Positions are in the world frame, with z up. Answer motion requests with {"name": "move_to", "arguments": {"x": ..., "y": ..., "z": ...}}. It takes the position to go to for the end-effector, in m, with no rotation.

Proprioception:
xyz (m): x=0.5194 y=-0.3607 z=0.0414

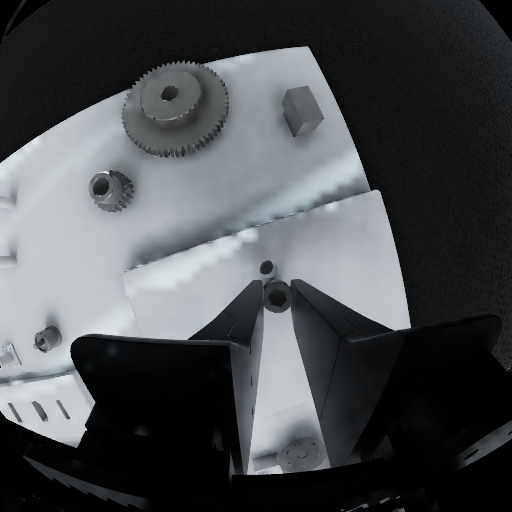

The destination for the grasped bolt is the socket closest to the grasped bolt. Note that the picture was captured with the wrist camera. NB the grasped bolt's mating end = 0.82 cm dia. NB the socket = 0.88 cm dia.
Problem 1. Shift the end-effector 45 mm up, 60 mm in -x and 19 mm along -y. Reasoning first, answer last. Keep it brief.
Now at x=0.5194 y=-0.3607 z=0.0414
Move by x=-0.0600 y=-0.0190 z=0.0450
x: 0.5194 - 0.0600 = 0.4594
y: -0.3607 - 0.0190 = -0.3797
z: 0.0414 + 0.0450 = 0.0864
Answer: {"name": "move_to", "arguments": {"x": 0.4594, "y": -0.3797, "z": 0.0864}}
